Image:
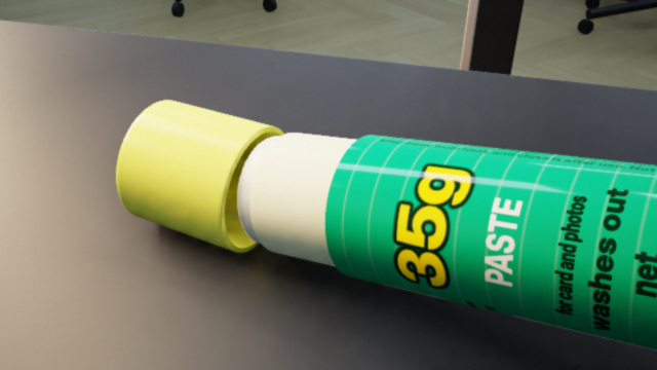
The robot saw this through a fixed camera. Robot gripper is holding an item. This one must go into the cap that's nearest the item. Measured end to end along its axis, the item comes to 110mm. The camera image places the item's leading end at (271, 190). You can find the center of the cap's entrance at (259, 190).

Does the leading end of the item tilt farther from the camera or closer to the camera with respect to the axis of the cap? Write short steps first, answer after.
If it were straight, the item would be seen about 64° from end-on
It's seen about 53° from end-on
Its rear end leans 64 - 53 = 11° closer to the camera, so its leading end points farther from the camera
Answer: Farther
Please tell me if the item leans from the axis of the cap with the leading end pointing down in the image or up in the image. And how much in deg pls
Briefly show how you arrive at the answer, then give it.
Leading end at (271, 190)
50 mm back along its center line: (481, 226)
If it were straight, that would be at (487, 256)
The difference has a component of 25.6 px up in the image
At about 5.18 px/mm, that's 25.6 / 5.18 = 4.9 mm
Its rear end leans asin(4.9 / 50) = 6° that way, so its leading end points down in the image
Answer: 6 degrees down
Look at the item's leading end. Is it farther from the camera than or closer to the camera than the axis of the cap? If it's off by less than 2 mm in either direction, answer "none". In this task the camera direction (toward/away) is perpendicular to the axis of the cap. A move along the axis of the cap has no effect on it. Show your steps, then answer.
Leading end at (271, 190), cap at (259, 190)
Gap along the axis ≈ 3.7 mm
Pushed straight in, it lands at (257, 185)
Its miss has a component of 2.5 px closer to the camera
Scale that way ≈ 2.01 px/mm
Offset = 2.5 / 2.01 = 1.2 mm
Answer: none
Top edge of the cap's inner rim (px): (276, 132)
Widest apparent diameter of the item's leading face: 109 px
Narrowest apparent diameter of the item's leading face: 67 px
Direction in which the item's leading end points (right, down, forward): [-0.83, -0.13, 0.54]
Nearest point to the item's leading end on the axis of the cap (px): (272, 194)
